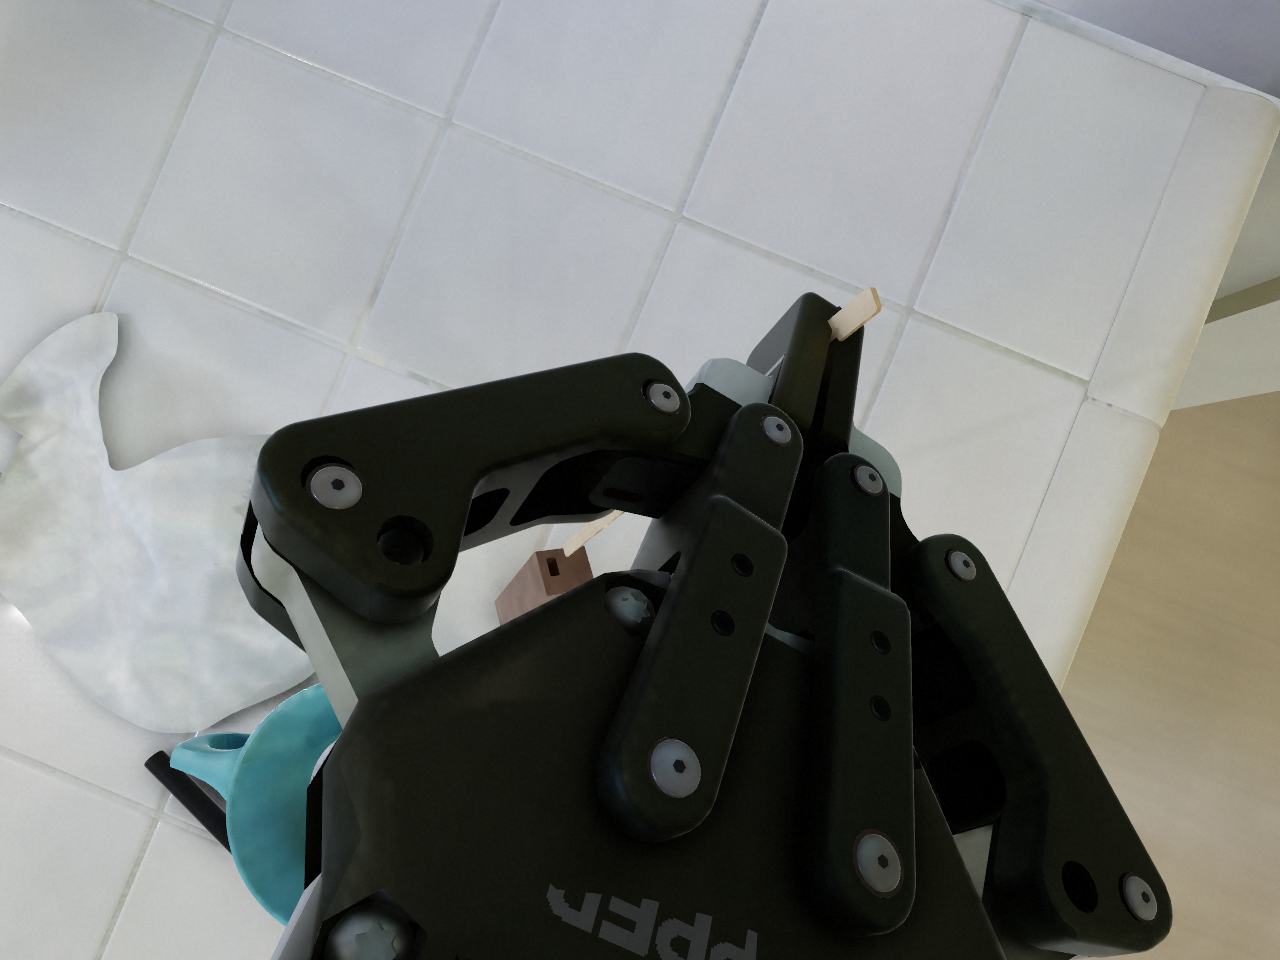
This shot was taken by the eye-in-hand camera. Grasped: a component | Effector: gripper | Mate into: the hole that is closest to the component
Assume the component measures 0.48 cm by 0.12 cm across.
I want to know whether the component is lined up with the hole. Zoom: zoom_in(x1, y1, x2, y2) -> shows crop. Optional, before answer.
zoom_in(520, 490, 630, 600)
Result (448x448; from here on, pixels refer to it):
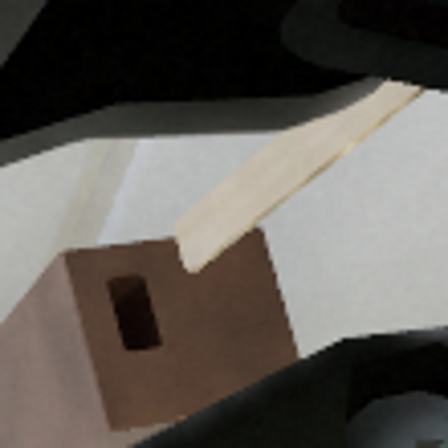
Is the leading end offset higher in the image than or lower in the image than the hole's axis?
lower
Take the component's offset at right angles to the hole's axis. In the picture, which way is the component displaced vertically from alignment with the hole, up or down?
Down
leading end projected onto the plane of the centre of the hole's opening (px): (113, 327)
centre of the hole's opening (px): (134, 312)
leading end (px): (185, 246)
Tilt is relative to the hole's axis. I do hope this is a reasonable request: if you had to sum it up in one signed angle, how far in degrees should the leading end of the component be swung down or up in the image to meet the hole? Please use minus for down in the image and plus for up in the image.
-10°
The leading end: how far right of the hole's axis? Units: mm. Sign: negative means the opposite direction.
-2
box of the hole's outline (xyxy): [105, 273, 163, 352]
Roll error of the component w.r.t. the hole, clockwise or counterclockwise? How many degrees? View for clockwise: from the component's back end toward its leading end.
counterclockwise, 2°
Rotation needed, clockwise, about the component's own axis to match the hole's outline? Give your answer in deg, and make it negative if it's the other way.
+2
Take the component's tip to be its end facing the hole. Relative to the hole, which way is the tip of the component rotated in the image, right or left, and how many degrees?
Right, 3 degrees
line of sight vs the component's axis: 22°
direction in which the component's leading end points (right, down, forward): [-0.37, 0.31, 0.88]
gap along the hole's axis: 19 mm
